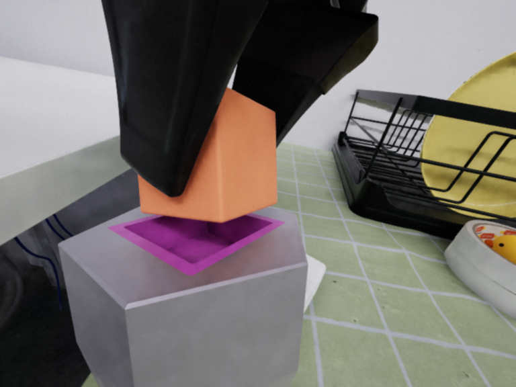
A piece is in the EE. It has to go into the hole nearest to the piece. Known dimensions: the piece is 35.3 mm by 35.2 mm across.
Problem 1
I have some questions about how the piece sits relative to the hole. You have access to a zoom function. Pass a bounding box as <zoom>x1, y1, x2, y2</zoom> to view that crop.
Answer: <zoom>50, 60, 350, 360</zoom>
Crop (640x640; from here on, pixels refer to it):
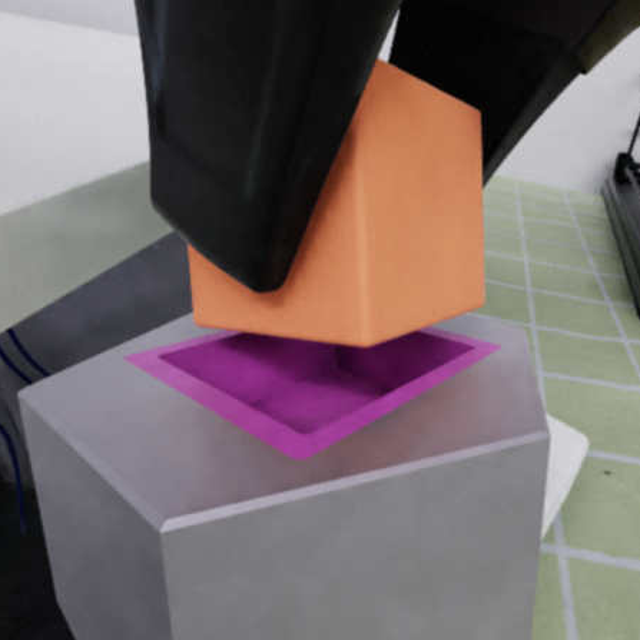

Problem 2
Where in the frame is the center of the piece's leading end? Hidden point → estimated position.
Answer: [351, 317]

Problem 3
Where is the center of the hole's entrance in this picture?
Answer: [325, 351]

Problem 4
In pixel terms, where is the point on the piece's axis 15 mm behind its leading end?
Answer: [347, 229]

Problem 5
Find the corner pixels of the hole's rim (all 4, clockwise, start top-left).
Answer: [155, 356], [335, 308], [477, 347], [306, 436]

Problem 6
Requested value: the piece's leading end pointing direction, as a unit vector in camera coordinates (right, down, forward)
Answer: [0.02, 0.99, 0.11]

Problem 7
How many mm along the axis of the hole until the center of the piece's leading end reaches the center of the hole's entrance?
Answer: 5 mm

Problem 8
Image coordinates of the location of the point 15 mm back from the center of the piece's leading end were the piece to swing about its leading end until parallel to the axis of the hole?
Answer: [350, 230]

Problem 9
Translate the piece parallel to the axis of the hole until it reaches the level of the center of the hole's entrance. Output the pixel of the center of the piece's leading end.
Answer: [351, 347]

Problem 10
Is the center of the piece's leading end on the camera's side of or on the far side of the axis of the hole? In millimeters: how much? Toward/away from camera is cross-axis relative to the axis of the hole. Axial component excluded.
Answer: 1 mm to the far side

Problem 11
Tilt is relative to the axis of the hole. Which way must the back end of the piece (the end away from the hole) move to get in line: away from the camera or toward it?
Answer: Toward it

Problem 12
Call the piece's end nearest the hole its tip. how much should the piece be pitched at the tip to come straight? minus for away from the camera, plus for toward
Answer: -7.6°

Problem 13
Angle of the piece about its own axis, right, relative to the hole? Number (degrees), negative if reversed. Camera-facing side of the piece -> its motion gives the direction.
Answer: 6.1

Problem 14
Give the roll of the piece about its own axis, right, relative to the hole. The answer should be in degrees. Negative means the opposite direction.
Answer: 6.1

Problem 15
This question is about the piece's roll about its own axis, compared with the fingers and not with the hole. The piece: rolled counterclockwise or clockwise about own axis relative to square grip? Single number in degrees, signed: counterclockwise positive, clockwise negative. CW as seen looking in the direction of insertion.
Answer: 0.3

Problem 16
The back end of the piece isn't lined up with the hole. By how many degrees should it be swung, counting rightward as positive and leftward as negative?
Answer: +1.8°
